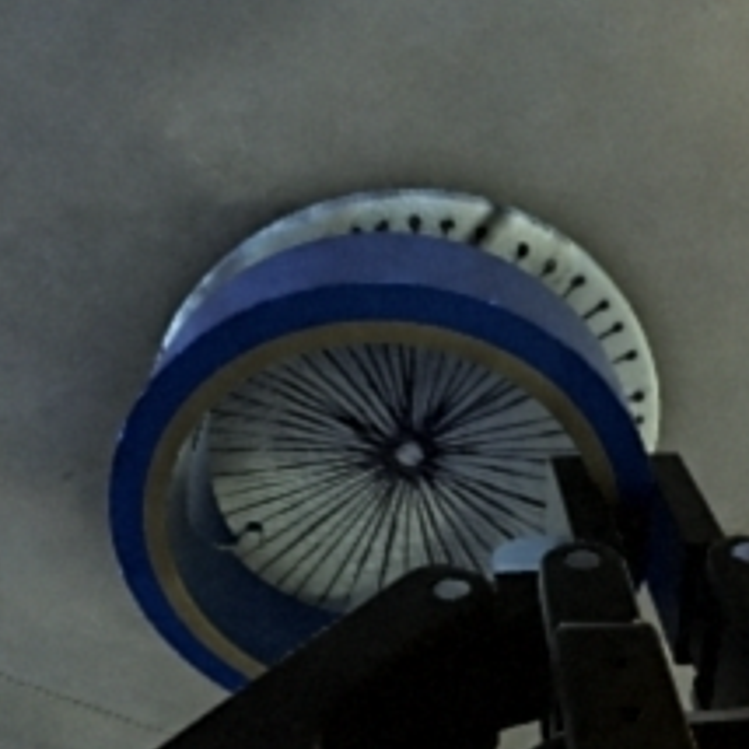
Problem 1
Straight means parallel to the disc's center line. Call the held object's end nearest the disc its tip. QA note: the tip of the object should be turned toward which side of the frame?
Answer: Left
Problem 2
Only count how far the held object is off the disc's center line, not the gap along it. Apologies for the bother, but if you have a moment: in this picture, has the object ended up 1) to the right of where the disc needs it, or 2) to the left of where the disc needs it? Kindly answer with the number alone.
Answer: 2
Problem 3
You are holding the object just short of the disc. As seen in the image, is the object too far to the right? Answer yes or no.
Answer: No
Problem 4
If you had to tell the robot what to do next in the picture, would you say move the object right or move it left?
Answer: I'd say move it right.
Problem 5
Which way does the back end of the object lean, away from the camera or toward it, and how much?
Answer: Toward the camera, 2 degrees.
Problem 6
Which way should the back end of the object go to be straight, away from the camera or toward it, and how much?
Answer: Away from the camera, 2 degrees.
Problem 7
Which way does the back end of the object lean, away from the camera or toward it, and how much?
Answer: Toward the camera, 2 degrees.
